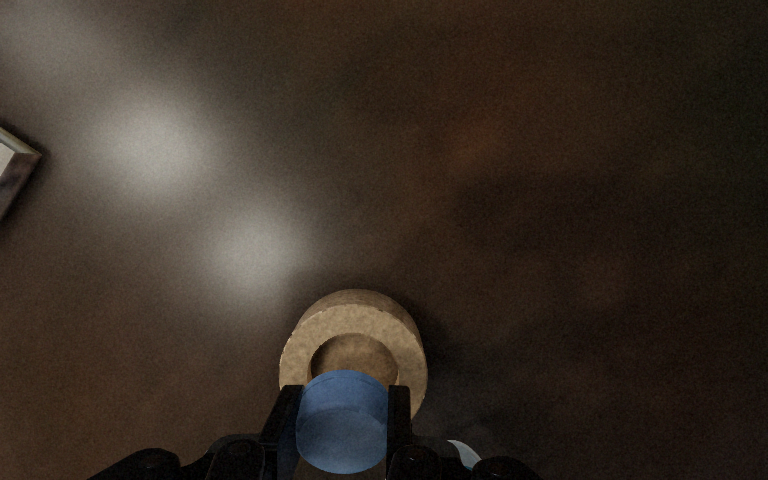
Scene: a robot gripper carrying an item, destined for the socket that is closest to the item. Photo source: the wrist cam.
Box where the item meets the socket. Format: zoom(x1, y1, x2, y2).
zoom(220, 240, 430, 450)
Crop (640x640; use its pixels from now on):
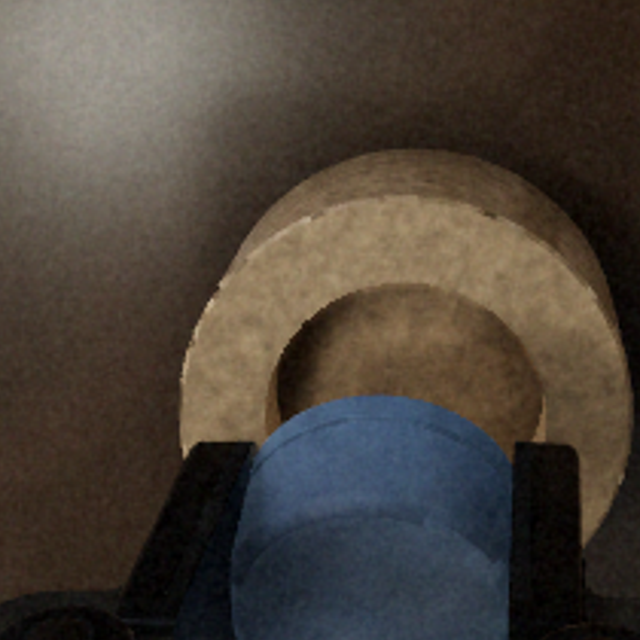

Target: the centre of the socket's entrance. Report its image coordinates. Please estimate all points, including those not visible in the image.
(405, 418)

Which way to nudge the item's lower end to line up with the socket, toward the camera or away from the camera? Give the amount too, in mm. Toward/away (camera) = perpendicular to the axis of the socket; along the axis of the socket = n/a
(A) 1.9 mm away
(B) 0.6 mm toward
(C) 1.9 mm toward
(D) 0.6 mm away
A

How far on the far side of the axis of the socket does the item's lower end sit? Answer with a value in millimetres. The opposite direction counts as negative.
-1.9

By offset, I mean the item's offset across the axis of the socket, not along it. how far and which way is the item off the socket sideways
1.0 mm left

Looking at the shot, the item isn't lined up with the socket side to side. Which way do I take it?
Right

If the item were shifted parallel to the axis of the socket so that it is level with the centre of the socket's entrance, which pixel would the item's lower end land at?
(400, 403)

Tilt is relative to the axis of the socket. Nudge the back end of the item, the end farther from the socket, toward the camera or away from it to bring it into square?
Toward the camera

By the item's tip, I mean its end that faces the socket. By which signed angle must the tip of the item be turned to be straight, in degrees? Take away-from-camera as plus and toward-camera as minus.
+17.1°

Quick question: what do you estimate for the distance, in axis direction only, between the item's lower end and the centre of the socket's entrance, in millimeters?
26.4 mm

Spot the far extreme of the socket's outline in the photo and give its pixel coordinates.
(385, 549)

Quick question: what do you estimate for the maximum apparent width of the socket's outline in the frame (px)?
282 px

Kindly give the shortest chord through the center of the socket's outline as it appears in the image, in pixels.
266 px

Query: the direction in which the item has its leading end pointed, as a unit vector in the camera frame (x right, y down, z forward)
[0.02, -0.42, 0.91]

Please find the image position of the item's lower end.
(384, 501)

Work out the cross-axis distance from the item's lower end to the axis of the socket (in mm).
2.1 mm
